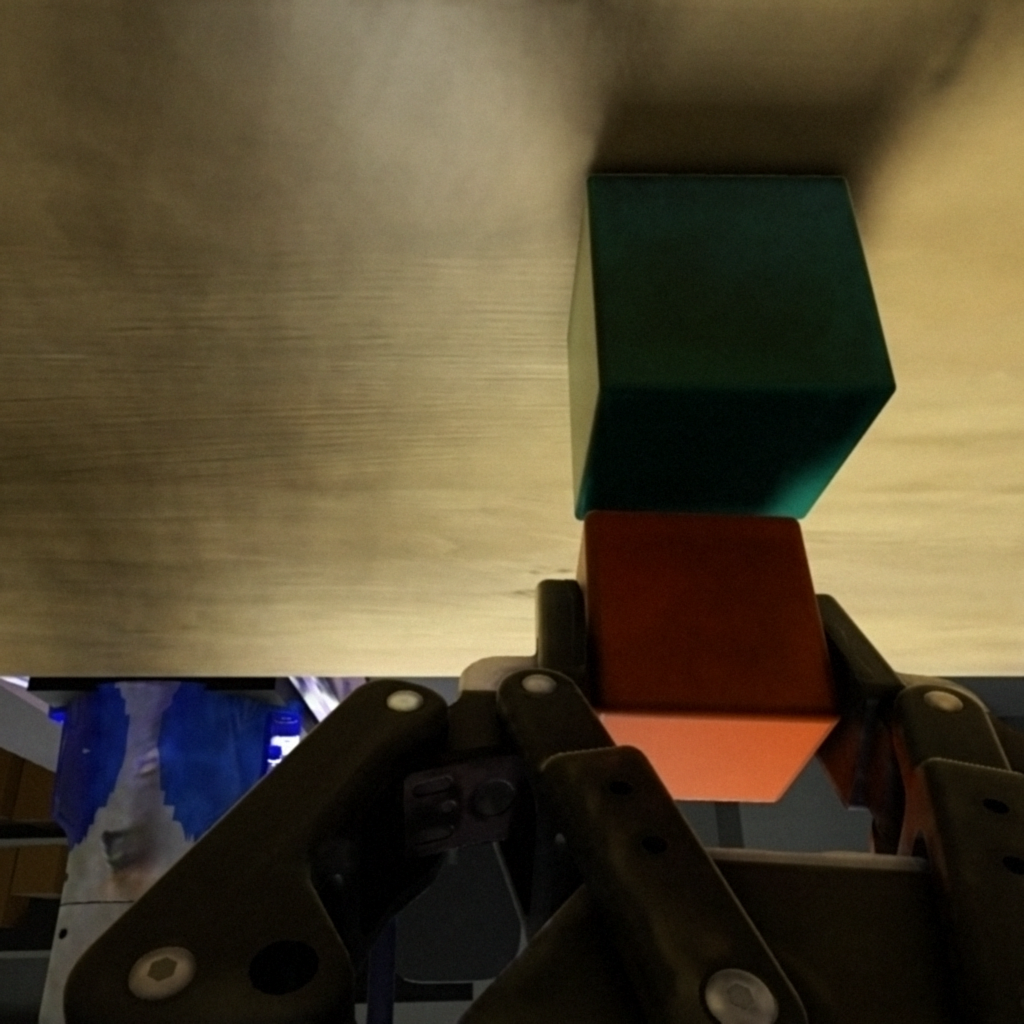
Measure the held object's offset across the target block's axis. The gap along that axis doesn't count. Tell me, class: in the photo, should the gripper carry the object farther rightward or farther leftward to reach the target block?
It should carry it farther rightward.
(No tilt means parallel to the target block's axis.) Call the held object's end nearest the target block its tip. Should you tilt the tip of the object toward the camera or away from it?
toward
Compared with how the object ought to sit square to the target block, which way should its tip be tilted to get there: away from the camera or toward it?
Toward it
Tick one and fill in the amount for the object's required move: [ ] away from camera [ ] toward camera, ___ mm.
Toward camera, 12.7 mm
